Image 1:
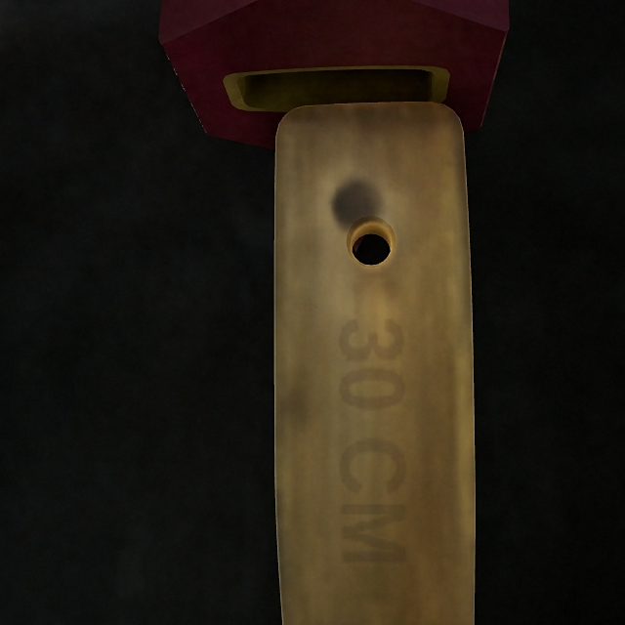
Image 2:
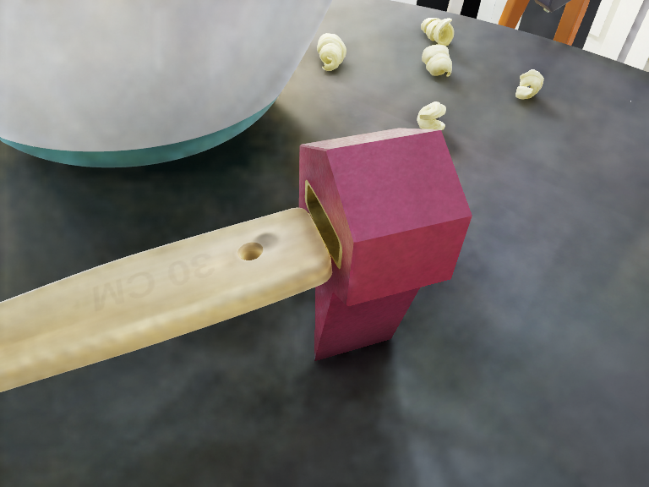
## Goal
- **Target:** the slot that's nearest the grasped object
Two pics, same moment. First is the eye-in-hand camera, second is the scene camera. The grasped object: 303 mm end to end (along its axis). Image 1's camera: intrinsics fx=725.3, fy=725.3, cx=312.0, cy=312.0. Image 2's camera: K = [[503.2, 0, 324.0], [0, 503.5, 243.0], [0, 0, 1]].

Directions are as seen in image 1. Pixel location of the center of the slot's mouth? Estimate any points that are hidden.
(336, 90)

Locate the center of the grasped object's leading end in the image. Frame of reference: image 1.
(367, 110)

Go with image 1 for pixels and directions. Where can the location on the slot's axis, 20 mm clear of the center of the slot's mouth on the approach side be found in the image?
(333, 229)

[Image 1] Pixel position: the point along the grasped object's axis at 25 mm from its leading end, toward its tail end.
(369, 289)

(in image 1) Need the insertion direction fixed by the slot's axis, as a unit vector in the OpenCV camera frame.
[0.02, -0.97, 0.23]

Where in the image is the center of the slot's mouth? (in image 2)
(322, 222)

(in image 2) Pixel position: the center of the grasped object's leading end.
(320, 240)

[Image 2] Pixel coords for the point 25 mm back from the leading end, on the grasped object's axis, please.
(232, 268)

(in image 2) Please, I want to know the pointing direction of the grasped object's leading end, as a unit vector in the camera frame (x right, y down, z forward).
[0.93, -0.30, 0.20]

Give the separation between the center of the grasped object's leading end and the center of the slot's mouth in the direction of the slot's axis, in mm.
1.9

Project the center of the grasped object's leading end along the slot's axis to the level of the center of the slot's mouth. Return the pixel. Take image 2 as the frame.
(326, 238)

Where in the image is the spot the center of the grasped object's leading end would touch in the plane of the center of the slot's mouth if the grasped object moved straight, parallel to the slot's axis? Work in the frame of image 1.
(367, 98)

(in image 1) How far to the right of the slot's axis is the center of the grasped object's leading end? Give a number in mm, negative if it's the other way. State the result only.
4.3

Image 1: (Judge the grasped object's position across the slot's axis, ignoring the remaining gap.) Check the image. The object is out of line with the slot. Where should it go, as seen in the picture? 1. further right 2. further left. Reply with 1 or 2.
2

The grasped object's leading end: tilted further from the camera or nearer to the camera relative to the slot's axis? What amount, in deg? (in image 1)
7° nearer

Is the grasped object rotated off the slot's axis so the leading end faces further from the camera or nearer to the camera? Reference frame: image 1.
nearer

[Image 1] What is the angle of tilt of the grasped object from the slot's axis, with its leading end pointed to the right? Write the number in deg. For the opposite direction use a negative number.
-1

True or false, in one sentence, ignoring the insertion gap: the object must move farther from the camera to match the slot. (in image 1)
False, it must not move farther from the camera.
